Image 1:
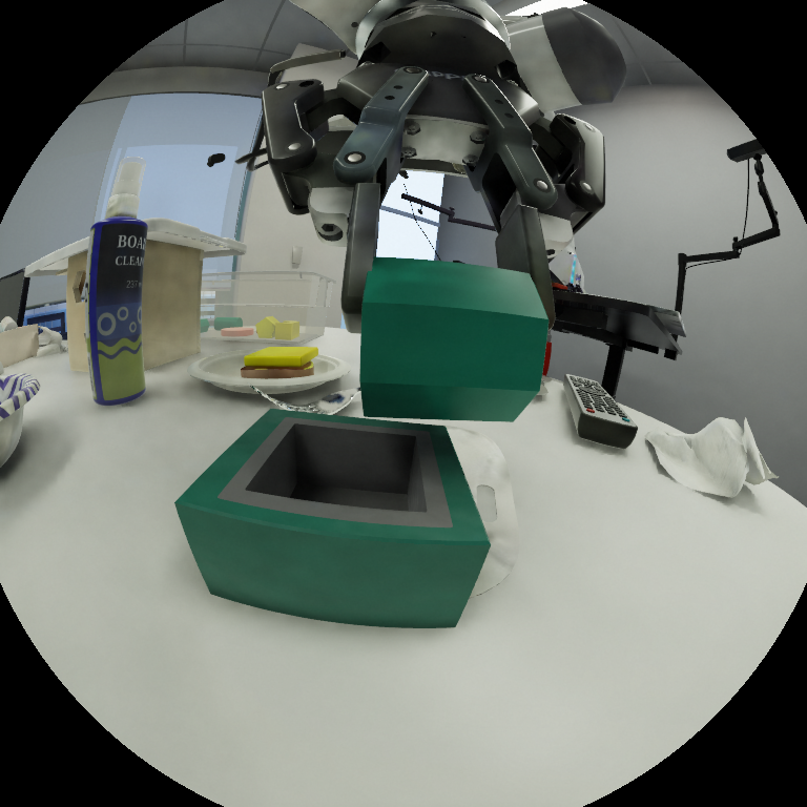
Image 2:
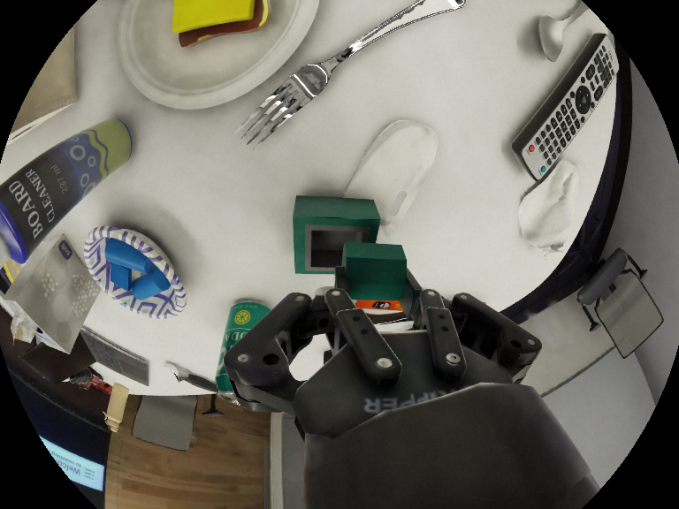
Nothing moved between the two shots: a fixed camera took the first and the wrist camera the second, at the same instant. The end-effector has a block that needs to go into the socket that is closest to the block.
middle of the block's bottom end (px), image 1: (437, 410)
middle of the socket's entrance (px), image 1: (345, 459)
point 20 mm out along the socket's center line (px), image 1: (348, 387)
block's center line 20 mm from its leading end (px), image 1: (443, 338)
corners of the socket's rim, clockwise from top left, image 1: (294, 423), (415, 435), (427, 512), (244, 489)
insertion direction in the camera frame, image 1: [-0.11, 0.94, 0.31]
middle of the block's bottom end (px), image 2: (368, 254)
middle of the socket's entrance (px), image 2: (335, 250)
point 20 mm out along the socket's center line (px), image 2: (337, 267)
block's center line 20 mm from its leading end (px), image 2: (371, 272)
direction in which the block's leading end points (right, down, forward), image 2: [-0.02, -0.64, 0.77]
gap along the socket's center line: 13.5 mm
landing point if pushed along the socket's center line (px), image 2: (365, 243)
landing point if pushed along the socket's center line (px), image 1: (430, 452)
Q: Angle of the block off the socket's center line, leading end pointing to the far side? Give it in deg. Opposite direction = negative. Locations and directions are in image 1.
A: -1
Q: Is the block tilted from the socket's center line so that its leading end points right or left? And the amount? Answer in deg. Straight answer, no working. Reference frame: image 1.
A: right, 3°
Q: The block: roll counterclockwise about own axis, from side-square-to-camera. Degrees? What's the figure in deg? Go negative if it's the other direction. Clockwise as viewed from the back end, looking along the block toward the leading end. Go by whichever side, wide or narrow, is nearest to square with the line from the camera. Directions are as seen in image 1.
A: +10
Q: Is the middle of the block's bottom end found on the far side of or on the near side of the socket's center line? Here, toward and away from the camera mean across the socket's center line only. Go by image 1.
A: far side
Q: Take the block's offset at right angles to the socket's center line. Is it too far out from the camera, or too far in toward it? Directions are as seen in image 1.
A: Too far out from the camera, 9.3 mm.
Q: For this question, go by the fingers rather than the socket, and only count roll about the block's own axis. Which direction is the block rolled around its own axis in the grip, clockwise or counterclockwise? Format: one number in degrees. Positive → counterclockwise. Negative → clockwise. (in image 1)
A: -1
